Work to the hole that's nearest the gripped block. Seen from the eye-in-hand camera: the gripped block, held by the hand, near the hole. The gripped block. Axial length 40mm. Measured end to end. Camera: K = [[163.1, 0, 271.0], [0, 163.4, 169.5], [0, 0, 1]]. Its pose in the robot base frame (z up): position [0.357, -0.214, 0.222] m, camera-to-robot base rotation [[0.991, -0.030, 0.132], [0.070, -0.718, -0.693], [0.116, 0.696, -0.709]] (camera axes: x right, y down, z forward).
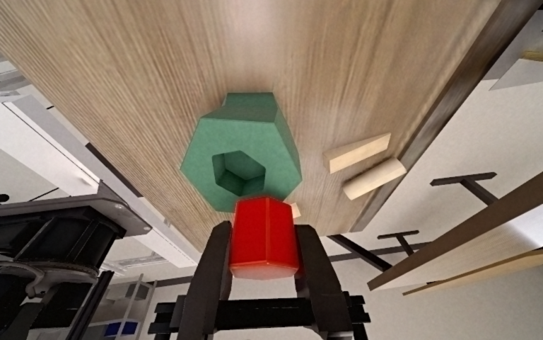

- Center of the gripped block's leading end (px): (264, 210)
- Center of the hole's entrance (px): (239, 175)
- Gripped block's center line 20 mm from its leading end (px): (264, 238)
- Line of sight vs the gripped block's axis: 60°
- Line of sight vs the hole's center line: 36°
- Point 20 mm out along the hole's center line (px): (231, 192)
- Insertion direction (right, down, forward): [0.09, -0.51, 0.86]
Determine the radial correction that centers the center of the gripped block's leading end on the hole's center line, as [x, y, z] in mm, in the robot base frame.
[-20.4, 19.2, -9.1]
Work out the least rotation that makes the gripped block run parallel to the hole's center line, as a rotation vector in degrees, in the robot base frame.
[-15, -8, -2]
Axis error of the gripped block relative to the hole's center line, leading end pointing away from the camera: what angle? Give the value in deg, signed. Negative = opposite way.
-14
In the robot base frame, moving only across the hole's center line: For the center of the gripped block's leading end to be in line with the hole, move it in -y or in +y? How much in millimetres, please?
19.2 mm +y
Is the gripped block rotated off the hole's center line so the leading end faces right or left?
Left
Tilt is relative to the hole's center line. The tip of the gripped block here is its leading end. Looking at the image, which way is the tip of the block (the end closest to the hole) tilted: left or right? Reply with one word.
left
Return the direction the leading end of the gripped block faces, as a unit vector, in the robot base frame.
[0.08, 0.04, -1.00]
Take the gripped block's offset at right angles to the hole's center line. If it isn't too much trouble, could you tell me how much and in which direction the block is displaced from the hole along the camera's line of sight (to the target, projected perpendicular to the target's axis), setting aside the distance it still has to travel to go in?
15.1 mm away from the camera
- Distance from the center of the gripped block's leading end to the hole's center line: 29.5 mm
